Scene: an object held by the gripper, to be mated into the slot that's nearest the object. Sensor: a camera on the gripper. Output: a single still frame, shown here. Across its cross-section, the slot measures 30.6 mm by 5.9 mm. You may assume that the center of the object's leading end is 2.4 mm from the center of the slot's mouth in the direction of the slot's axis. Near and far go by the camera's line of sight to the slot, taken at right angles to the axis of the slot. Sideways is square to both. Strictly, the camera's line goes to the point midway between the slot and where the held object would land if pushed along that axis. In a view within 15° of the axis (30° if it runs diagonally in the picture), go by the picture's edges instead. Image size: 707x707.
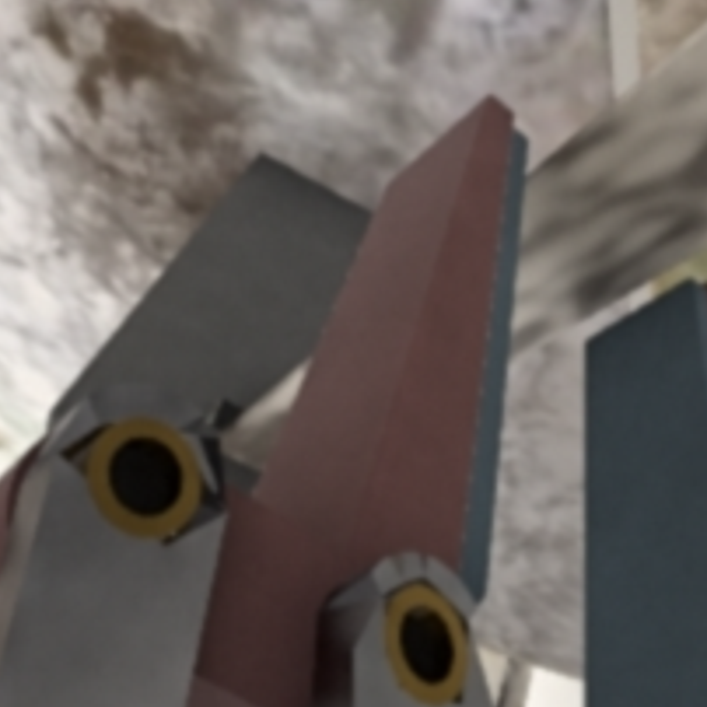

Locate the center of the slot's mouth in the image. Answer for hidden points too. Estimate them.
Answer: [286, 449]
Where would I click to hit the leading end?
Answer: [257, 467]
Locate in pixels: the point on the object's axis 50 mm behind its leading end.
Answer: [444, 337]
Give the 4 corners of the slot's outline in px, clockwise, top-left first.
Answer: [222, 397], [364, 477], [352, 504], [206, 422]
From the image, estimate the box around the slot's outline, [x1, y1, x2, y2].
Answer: [206, 397, 364, 504]
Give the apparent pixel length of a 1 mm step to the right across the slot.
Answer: 5.4
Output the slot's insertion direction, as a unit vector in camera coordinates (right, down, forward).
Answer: [-0.32, 0.64, 0.69]
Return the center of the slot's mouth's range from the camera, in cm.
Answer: 16.9 cm
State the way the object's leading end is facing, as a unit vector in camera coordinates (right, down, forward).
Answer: [-0.63, 0.56, 0.53]
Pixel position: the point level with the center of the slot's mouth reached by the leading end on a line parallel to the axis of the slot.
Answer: [255, 473]
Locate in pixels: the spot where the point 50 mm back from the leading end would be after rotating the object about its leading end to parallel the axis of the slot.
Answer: [335, 318]
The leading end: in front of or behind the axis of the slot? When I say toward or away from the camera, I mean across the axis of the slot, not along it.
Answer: in front
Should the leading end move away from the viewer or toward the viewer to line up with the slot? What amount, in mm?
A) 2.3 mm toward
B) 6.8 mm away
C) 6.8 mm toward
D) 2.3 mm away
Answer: B
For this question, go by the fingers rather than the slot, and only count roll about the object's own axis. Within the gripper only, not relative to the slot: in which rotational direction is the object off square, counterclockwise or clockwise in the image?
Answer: Counterclockwise
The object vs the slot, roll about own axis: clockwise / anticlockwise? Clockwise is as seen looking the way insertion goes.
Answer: anticlockwise
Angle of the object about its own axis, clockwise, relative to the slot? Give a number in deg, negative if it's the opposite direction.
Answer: -28.4
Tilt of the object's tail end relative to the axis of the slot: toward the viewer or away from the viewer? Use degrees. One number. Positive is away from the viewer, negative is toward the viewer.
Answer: 10.5
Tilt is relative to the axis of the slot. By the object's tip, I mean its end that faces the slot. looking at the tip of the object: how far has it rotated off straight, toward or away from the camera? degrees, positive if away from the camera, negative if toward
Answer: -10.5°
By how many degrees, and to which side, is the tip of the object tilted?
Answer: 17.9° to the left
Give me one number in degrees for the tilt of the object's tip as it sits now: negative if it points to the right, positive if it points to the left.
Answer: +17.9°
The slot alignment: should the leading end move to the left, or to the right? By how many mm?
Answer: right, 3.0 mm
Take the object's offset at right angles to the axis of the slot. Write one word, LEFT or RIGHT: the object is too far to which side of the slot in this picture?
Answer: LEFT
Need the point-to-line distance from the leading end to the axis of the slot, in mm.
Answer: 7.4 mm
